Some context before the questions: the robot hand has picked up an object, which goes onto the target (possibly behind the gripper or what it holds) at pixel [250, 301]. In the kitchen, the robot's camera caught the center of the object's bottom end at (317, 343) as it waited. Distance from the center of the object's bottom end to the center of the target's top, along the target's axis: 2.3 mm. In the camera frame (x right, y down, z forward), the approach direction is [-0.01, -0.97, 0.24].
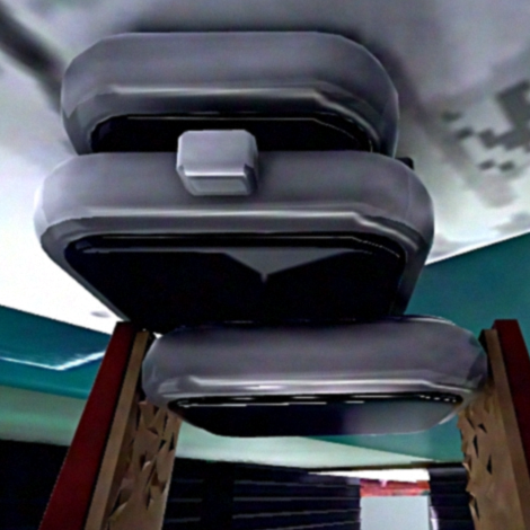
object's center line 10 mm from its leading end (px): (318, 399)
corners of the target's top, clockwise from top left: (33, 241), (419, 237), (385, 338), (147, 340)
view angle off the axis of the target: 68°
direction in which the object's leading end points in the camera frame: [-0.02, -0.97, 0.25]
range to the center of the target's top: 7.7 cm
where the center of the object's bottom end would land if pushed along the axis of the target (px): (317, 331)
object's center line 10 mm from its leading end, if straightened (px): (317, 399)

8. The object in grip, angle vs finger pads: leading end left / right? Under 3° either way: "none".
none

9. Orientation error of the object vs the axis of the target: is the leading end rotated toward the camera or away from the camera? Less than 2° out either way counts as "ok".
ok

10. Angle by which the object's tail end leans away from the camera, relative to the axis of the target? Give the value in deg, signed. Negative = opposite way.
-1

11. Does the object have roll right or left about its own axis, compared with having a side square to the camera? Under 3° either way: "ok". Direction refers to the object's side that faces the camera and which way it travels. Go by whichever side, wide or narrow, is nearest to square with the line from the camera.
ok

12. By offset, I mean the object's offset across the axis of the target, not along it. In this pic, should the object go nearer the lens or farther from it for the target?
Nearer

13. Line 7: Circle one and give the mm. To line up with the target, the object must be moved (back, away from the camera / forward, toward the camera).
Forward, toward the camera, 13 mm

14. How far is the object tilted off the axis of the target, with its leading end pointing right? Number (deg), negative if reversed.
0

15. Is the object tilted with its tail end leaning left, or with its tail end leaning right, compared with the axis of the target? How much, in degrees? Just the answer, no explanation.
0°
